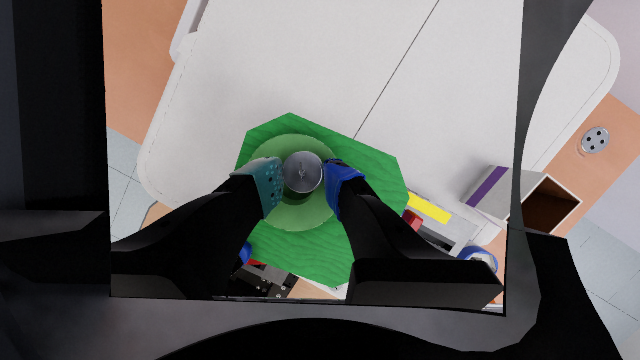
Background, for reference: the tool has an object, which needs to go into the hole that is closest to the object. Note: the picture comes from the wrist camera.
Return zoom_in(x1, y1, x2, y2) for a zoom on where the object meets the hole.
zoom_in(240, 120, 350, 230)
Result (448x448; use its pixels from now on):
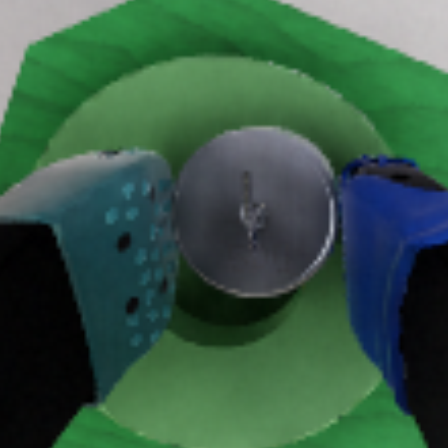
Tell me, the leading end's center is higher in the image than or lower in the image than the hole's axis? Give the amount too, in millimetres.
10.7 mm higher
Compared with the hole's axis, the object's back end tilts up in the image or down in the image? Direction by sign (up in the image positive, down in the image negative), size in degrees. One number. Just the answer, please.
1.5
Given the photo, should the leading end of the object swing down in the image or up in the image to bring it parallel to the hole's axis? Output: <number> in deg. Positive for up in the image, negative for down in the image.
1.5
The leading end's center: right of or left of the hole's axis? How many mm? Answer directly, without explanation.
7.9 mm right
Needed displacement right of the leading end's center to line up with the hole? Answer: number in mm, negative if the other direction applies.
-7.9
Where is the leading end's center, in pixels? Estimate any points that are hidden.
(264, 203)
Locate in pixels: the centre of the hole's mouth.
(219, 264)
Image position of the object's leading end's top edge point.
(263, 125)
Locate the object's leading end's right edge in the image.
(341, 203)
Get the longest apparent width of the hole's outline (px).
175
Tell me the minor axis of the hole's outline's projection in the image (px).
168
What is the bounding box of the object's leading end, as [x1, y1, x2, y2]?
[188, 126, 340, 277]
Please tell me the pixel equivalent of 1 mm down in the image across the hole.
5.9
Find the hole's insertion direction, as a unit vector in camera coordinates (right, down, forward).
[0.02, -0.20, 0.98]
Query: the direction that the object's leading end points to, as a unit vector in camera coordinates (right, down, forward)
[0.03, -0.17, 0.98]
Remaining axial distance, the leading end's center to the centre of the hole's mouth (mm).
Unclear from this far: about 0 to 7 mm. A closer look would settle it.
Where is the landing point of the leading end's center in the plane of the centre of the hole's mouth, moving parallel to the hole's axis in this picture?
(265, 200)
